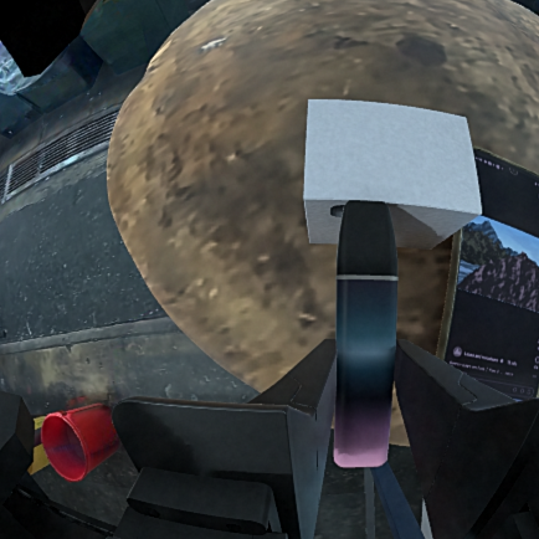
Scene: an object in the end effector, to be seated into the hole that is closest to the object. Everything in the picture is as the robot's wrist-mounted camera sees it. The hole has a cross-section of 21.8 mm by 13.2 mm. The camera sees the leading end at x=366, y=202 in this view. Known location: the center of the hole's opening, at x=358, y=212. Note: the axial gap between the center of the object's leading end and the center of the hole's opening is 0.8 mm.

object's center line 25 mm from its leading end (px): x=366, y=271
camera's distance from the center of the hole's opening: 12.3 cm

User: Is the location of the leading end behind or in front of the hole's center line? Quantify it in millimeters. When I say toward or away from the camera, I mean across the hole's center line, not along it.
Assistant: 12 mm in front

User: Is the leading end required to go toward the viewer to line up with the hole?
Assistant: no

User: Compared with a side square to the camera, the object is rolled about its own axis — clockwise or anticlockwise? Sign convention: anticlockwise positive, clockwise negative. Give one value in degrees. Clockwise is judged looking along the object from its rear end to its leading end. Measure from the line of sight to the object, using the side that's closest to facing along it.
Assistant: -8.1
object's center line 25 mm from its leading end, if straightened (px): x=366, y=270

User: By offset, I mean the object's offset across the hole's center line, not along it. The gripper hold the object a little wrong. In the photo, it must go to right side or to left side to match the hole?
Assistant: Left side

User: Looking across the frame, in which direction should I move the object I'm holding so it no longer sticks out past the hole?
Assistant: To the left.

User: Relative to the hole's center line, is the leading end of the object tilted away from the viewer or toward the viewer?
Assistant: toward

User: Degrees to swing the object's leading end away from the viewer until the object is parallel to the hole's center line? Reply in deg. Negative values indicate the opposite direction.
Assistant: 7.3
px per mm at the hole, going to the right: 2.6
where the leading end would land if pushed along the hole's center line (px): x=366, y=199
